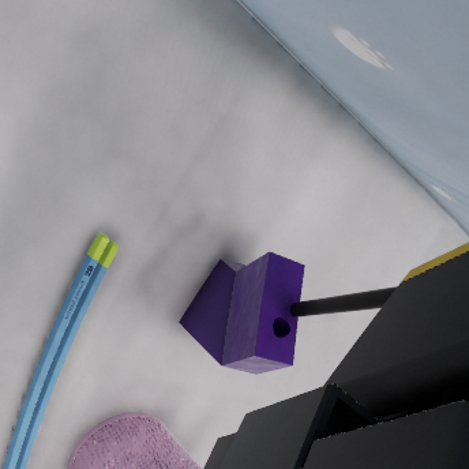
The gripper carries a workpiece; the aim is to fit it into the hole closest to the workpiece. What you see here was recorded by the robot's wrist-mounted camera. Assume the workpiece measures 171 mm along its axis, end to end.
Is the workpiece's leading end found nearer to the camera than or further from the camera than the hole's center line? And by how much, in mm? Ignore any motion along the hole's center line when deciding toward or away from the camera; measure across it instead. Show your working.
Leading end at (296, 310), hole at (281, 327)
Gap along the axis ≈ 3.7 mm
Pushed straight in, it lands at (292, 311)
Its miss has a component of 16.2 px further from the camera
Scale that way ≈ 1.68 px/mm
Offset = 16.2 / 1.68 = 9.6 mm
Answer: further, 9.6 mm
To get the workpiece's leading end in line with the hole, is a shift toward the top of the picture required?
no
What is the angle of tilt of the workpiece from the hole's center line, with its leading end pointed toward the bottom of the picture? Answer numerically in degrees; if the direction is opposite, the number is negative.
-6
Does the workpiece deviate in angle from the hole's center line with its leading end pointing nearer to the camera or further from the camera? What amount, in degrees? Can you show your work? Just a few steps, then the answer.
If it were straight, the workpiece would be seen about 34° from end-on
It's seen about 25° from end-on
Its rear end leans 34 - 25 = 9° nearer to the camera, so its leading end points further from the camera
Answer: further, 9 deg
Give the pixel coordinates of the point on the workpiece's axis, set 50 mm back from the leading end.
(346, 303)
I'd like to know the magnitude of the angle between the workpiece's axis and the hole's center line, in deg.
11 deg
